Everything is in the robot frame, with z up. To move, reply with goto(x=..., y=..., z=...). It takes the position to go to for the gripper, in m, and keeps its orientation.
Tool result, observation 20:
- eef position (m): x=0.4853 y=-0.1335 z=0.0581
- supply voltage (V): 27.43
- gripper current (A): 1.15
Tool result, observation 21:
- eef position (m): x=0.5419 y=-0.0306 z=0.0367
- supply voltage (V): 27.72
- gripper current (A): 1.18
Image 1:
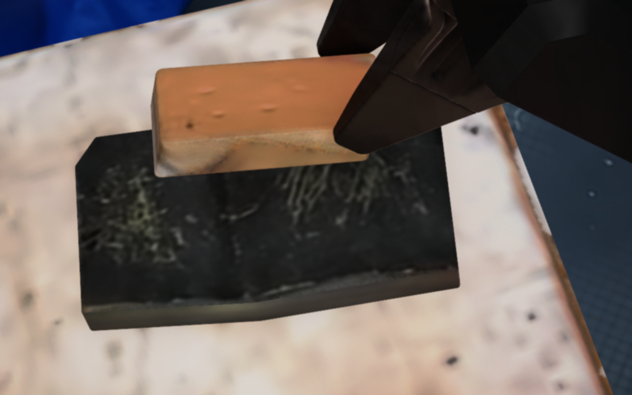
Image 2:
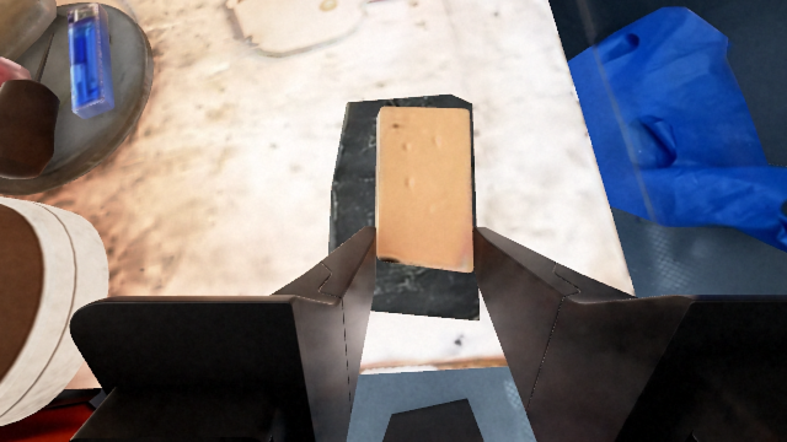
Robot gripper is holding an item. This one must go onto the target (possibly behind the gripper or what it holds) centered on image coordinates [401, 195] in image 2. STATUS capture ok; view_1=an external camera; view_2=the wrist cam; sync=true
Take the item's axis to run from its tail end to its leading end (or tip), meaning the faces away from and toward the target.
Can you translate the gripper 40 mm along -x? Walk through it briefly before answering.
Now at x=0.5419 y=-0.0306 z=0.0367
Move by x=-0.0400 y=0.0000 z=0.0000
x: 0.5419 - 0.0400 = 0.5019
y: -0.0306 + 0.0000 = -0.0306
z: 0.0367 + 0.0000 = 0.0367
Answer: goto(x=0.5019, y=-0.0306, z=0.0367)
